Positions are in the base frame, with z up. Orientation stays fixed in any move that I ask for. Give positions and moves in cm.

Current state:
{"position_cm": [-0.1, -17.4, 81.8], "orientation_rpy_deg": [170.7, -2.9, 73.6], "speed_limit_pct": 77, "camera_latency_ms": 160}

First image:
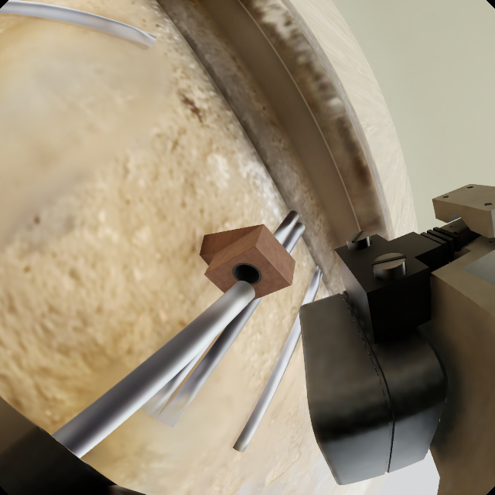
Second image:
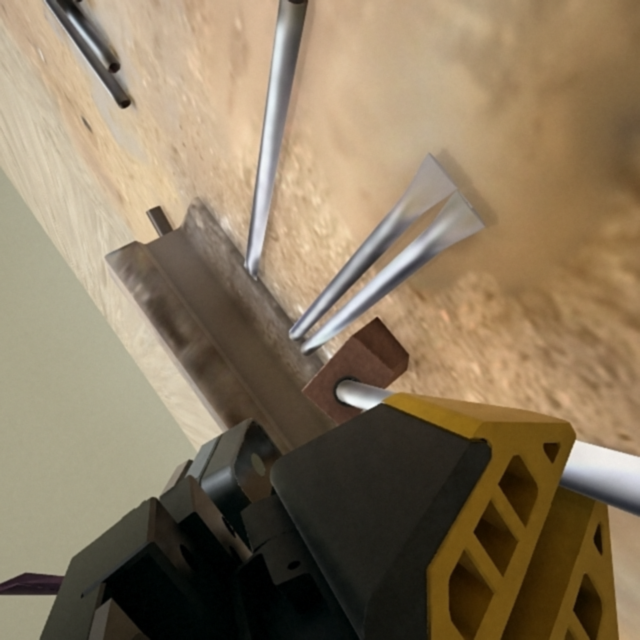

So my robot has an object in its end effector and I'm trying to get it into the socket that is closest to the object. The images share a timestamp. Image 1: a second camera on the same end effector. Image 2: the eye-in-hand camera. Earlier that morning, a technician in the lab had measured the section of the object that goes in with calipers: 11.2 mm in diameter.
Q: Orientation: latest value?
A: [170.7, -2.9, 73.6]
